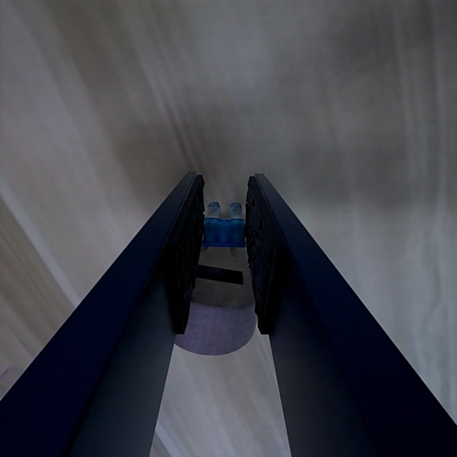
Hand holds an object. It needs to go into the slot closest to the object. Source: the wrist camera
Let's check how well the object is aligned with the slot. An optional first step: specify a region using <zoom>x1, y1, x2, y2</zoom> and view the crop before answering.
<zoom>140, 170, 280, 310</zoom>
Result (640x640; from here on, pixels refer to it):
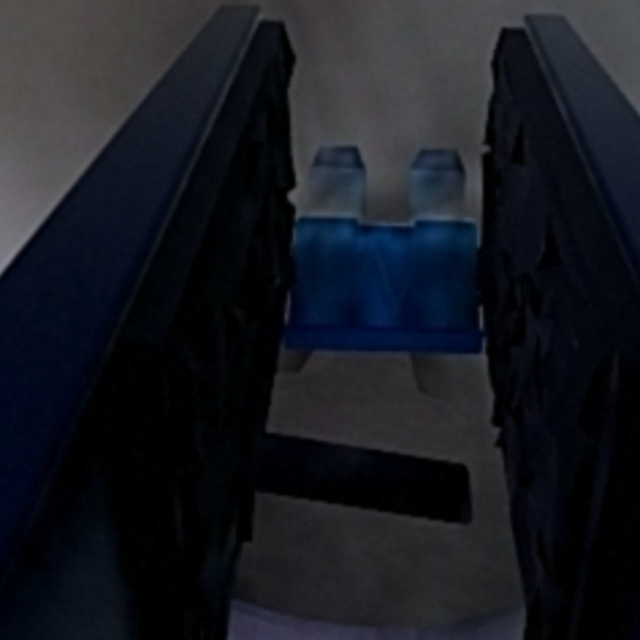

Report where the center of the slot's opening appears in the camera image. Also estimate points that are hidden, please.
[345, 473]

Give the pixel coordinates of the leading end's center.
[383, 345]

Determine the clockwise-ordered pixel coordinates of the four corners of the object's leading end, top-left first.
[287, 336], [478, 341], [484, 355], [281, 350]

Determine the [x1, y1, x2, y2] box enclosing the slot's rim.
[205, 425, 473, 526]

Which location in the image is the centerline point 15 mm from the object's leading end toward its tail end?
[387, 189]

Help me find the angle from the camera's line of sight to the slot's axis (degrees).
59.8°

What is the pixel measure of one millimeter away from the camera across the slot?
5.4

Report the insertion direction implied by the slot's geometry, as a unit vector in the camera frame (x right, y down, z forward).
[-0.17, 0.94, 0.31]

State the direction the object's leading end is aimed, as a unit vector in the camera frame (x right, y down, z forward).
[-0.03, 0.99, 0.17]

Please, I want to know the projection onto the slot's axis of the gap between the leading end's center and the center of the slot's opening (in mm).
12.3 mm

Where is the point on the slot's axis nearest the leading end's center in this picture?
[364, 357]

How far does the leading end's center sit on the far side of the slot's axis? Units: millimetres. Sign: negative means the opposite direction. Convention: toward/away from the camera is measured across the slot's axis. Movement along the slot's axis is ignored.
3.6

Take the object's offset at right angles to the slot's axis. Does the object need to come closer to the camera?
Yes.

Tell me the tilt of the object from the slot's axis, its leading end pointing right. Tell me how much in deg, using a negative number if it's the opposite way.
8.0

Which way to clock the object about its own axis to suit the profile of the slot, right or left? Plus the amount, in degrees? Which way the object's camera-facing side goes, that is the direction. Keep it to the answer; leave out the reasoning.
left, 1.7°

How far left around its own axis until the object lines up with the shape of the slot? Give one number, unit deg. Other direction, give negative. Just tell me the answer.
1.7

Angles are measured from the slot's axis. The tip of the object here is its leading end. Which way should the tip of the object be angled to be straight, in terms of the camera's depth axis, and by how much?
Away from the camera, 8.4°

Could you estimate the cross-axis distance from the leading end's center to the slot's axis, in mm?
3.9 mm
